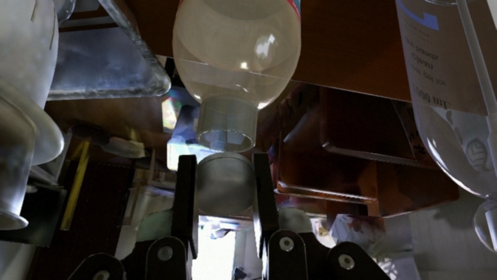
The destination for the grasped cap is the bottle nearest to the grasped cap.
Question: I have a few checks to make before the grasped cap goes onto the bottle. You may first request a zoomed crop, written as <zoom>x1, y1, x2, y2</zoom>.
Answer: <zoom>150, 100, 290, 240</zoom>
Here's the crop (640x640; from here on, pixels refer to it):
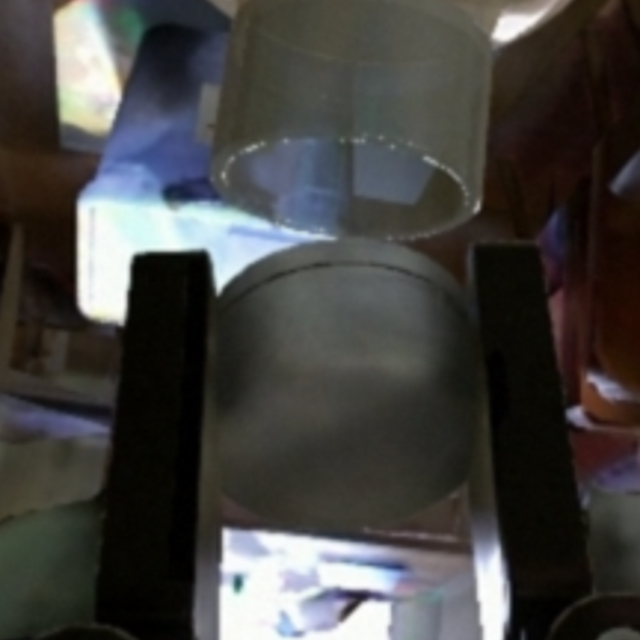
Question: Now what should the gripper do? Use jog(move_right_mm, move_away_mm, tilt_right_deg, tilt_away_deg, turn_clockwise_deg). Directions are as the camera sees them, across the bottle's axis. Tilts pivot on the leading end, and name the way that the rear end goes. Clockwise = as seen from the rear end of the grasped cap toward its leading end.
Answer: jog(-1.1, -11.0, -7, 26, 0)
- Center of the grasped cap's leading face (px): [340, 332]
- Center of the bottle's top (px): [344, 191]
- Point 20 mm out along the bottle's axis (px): [320, 396]
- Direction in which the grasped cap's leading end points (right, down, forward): [-0.10, -0.65, 0.75]
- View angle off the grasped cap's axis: 47°
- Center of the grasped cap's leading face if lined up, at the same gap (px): [332, 295]
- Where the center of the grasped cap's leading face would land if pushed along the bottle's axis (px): [351, 234]
